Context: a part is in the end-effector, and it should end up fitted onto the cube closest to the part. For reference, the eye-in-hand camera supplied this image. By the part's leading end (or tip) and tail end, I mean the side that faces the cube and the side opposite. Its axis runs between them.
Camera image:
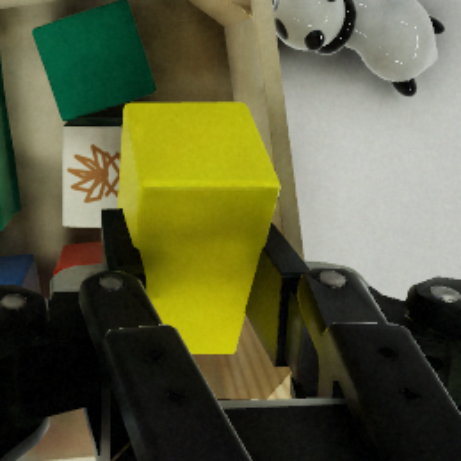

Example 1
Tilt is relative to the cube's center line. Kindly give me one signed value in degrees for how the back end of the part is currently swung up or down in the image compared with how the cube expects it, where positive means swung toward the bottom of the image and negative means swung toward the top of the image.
+32°

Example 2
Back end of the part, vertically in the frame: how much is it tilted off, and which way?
32°, down

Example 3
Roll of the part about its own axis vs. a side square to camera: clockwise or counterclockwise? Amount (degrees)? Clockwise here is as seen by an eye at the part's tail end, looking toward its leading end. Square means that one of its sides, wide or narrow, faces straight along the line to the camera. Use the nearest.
13 deg clockwise

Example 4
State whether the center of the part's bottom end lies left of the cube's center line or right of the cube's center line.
Right

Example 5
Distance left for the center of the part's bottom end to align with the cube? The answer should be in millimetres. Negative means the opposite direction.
16.1

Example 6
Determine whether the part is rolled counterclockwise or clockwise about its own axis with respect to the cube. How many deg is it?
1 deg clockwise

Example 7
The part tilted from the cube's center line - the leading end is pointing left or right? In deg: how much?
5 deg left

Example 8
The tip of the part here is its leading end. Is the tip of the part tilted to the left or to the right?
The tip is tilted to the left.

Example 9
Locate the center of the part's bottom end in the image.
(173, 192)

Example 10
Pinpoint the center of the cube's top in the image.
(113, 178)

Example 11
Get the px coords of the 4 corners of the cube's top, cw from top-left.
(61, 124), (168, 126), (165, 231), (60, 228)

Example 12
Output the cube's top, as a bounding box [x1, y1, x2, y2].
[60, 124, 168, 231]

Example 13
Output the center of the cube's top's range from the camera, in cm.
19.4 cm

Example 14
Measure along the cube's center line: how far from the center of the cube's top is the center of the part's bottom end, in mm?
Unclear when looking along the axis: probably 9 to 30 mm. A look from the side would help.

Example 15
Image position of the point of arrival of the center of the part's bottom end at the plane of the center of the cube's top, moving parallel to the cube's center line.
(169, 179)

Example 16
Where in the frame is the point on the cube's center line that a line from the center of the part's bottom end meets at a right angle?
(111, 191)
